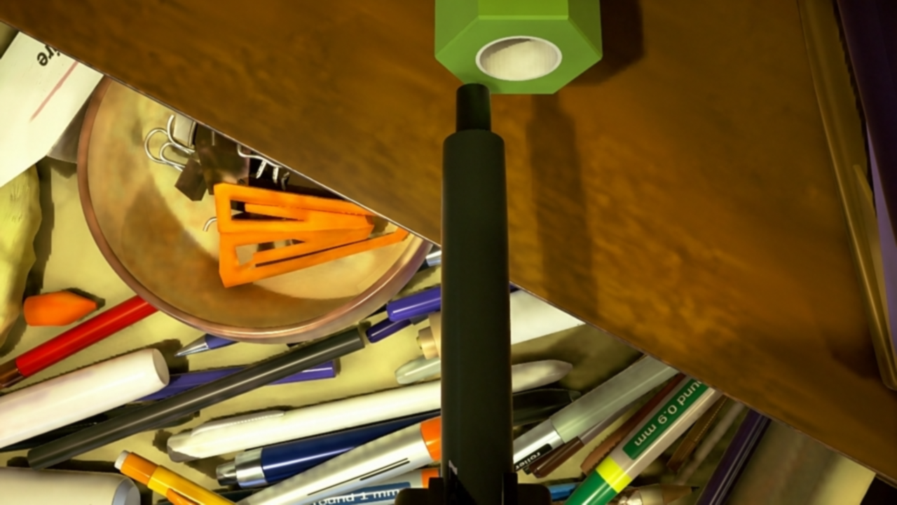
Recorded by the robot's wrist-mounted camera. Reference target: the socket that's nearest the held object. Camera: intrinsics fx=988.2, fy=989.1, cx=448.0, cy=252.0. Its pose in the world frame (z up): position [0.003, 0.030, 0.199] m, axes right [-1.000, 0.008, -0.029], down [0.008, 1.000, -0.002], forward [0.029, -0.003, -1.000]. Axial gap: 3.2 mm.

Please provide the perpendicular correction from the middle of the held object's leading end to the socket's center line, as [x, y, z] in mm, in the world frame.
[-7.6, -1.6, 4.6]
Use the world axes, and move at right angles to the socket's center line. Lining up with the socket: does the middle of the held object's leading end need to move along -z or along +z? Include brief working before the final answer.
Move right ≈ 7.7 mm, along [-1.00, -0.01, 0.02]
Move to the far side ≈ -4.7 mm, along [-0.02, 0.33, -0.94]
z: 7.7 × 0.02 + -4.7 × -0.94 = 4.6 mm
Answer: +z
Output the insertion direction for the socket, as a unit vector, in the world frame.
[0.00, -0.94, -0.33]
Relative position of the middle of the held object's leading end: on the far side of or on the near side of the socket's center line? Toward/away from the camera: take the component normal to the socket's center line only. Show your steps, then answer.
Leading end at [473, 91], socket at [518, 59]
Gap along the axis ≈ 3.2 mm
Pushed straight in, it lands at [473, 74]
Its miss has a component of 14.2 px to the far side
Scale that way ≈ 3.02 px/mm
Offset = 14.2 / 3.02 = 4.7 mm
Answer: far side
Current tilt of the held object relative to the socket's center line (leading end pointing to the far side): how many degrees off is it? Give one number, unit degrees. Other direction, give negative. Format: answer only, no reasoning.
2
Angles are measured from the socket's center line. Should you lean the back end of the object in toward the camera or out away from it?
away
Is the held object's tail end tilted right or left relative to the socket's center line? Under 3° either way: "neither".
neither
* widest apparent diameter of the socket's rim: 78 px
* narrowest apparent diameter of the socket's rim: 40 px
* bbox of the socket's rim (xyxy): [479, 38, 557, 78]
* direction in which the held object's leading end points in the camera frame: [0.00, -0.93, 0.37]
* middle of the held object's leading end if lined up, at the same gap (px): [519, 76]
